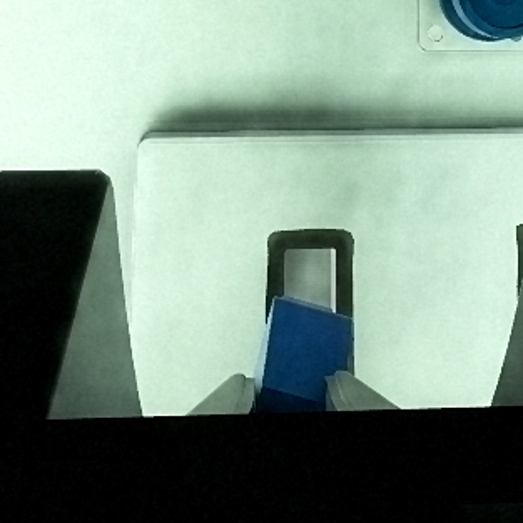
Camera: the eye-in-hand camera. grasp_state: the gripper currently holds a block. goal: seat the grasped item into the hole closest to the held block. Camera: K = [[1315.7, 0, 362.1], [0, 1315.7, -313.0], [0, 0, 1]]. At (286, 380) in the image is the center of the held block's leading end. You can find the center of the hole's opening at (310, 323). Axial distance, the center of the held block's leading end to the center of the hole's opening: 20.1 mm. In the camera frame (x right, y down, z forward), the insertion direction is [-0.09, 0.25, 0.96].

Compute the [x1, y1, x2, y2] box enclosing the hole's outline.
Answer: [282, 248, 337, 401]
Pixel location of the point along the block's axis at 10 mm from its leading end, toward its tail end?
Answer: (288, 403)
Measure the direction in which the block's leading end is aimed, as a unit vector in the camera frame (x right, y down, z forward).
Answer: [-0.07, 0.24, 0.97]
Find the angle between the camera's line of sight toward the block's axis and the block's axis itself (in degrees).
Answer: 13.8
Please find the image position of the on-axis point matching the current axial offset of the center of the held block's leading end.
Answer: (318, 359)
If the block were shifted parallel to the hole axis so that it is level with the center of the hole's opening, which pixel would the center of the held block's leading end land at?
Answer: (281, 342)
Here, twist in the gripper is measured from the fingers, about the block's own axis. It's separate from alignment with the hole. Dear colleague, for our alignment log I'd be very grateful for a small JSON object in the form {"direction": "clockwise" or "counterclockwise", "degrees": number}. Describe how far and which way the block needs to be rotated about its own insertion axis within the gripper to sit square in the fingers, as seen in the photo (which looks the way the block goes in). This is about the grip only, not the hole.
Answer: {"direction": "counterclockwise", "degrees": 15.8}
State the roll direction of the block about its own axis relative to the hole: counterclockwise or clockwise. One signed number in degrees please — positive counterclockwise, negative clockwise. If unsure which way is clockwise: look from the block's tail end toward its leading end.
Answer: -15.4
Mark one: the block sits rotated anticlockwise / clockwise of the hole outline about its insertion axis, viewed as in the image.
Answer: clockwise
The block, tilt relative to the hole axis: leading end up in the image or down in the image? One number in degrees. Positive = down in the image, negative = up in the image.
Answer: -0.4
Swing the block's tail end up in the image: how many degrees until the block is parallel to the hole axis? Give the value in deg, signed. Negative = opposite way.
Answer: 0.4
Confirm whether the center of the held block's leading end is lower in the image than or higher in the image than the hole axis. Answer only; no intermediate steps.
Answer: lower
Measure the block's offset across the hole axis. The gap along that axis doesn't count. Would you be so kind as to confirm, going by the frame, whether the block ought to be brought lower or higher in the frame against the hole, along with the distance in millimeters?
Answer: Higher, 2.3 mm
